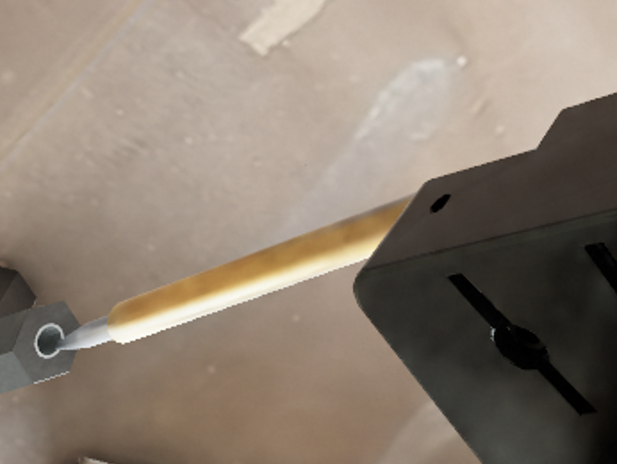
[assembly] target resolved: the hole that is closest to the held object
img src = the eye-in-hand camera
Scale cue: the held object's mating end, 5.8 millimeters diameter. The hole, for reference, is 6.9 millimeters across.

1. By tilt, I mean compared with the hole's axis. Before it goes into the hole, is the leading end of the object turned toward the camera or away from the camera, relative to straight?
away
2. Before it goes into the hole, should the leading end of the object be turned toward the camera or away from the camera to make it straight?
toward
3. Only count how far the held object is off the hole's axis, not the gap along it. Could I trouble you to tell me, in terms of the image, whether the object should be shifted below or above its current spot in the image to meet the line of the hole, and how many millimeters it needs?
Above, 2 mm
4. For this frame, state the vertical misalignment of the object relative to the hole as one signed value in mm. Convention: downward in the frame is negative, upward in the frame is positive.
-2 mm
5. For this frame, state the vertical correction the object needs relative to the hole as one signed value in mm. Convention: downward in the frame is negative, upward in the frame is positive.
+2 mm
